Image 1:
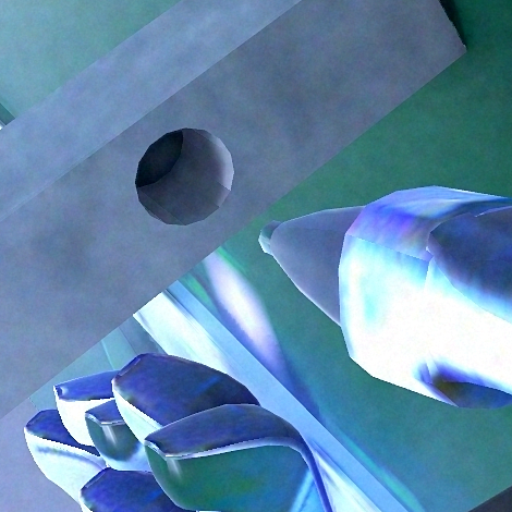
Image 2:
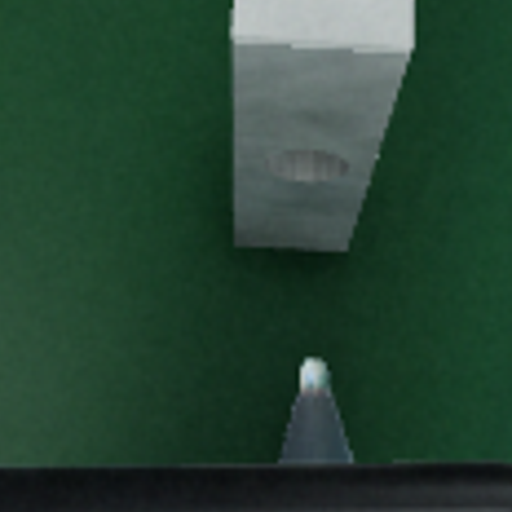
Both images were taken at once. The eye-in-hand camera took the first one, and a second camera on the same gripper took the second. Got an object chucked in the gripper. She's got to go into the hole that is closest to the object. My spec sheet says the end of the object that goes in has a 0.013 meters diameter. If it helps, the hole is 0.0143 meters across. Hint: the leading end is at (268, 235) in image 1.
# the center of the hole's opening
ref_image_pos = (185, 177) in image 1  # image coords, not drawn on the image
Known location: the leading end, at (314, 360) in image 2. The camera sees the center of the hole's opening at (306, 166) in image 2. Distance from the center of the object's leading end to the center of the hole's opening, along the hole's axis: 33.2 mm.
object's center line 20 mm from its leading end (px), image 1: (352, 262)
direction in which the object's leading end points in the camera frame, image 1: [-0.66, -0.12, 0.74]
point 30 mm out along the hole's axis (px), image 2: (300, 340)
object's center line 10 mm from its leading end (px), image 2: (315, 424)
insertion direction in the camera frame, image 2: [0.02, -0.95, 0.30]
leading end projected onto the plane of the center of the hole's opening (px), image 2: (320, 165)
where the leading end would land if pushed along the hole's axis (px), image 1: (173, 167)

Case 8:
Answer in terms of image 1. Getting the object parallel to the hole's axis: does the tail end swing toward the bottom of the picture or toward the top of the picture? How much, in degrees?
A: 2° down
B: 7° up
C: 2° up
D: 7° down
D

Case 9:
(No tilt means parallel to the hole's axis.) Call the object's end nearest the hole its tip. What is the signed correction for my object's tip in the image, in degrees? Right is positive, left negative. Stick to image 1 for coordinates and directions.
6°

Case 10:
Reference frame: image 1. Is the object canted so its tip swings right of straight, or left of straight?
Left

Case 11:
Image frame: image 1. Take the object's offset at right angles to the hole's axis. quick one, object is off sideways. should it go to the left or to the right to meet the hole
to the right

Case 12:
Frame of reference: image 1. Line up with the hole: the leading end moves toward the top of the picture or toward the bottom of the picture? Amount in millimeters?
down, 1.7 mm

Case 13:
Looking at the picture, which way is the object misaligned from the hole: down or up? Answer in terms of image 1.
Up

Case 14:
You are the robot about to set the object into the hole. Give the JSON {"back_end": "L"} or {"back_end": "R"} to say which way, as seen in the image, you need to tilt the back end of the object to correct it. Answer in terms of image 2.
{"back_end": "L"}

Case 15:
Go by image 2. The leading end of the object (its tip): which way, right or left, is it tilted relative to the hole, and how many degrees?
Left, 3°

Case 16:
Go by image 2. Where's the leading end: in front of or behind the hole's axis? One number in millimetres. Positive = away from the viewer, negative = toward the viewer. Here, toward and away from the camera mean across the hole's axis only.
-0.5
